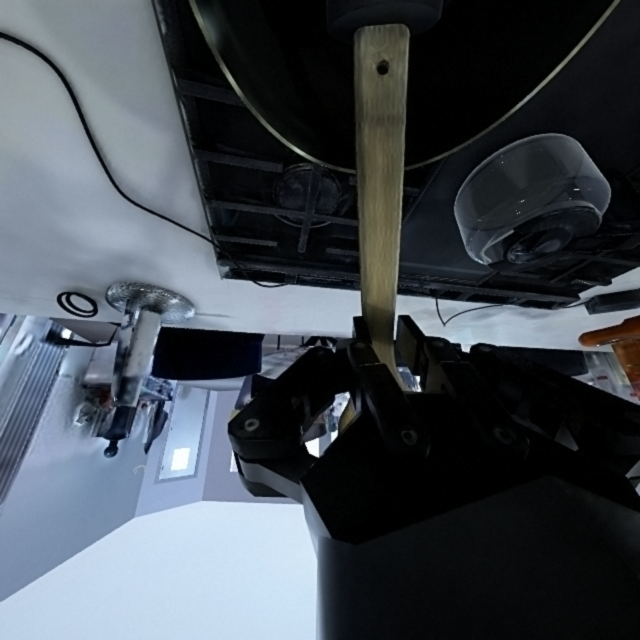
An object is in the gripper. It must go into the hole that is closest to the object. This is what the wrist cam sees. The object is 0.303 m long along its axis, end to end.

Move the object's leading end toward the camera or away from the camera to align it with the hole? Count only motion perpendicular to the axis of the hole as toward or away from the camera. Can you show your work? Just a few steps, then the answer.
Leading end at (380, 28), hole at (381, 27)
Gap along the axis ≈ 3.4 mm
Pushed straight in, it lands at (381, 18)
Its miss has a component of 8.8 px toward the camera
Scale that way ≈ 0.73 px/mm
Offset = 8.8 / 0.73 = 12.1 mm
Final answer: away
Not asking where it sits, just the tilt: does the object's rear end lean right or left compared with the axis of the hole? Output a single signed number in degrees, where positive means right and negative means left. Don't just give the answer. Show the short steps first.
Leading end at (380, 28)
50 mm back along its center line: (381, 138)
If it were straight, that would be at (373, 146)
The difference has a component of 7.1 px right
At about 1.74 px/mm, that's 7.1 / 1.74 = 4.1 mm
Its rear end leans asin(4.1 / 50) = 5° that way, so its leading end points left
Final answer: 5
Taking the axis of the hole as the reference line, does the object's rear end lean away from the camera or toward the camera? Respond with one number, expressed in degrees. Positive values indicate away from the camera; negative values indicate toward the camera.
-22
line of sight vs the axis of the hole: 76°
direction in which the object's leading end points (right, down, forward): [-0.06, -0.98, -0.21]
